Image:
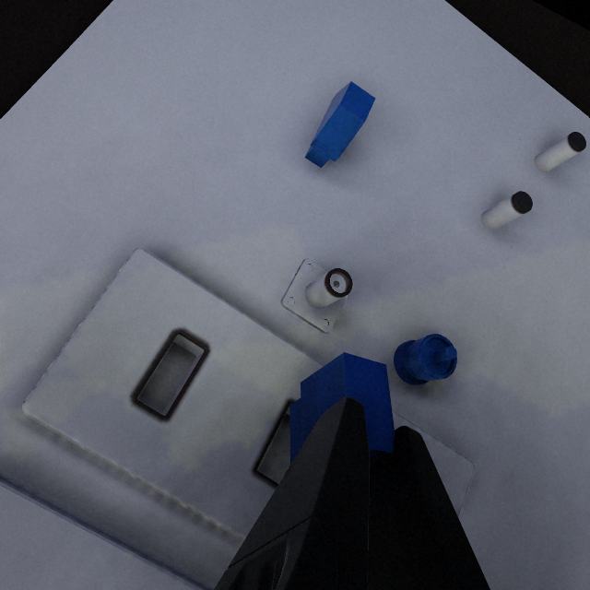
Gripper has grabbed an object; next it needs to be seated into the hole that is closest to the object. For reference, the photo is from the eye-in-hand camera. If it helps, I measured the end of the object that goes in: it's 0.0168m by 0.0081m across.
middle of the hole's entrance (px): (291,447)
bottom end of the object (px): (303,440)
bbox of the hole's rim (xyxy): [257, 404, 319, 486]
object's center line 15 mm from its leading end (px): (339,419)
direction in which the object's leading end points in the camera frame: [-0.53, 0.48, 0.70]
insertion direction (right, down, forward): [-0.36, 0.26, 0.90]
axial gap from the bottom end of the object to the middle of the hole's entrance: 13.9 mm
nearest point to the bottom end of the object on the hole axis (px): (311,445)
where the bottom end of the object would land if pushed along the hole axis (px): (283,442)

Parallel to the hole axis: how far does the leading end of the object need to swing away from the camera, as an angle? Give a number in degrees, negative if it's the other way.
14

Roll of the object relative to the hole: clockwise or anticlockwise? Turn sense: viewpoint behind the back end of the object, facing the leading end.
anticlockwise

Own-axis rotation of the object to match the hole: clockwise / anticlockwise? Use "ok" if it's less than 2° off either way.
clockwise

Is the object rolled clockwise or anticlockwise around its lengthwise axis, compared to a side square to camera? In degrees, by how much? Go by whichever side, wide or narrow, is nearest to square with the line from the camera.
33° clockwise

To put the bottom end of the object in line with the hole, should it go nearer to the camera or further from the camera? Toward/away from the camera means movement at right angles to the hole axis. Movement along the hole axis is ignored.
further

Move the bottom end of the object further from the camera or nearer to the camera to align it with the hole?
further

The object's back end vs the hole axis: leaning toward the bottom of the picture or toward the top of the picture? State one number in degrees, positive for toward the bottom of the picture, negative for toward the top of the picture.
-14
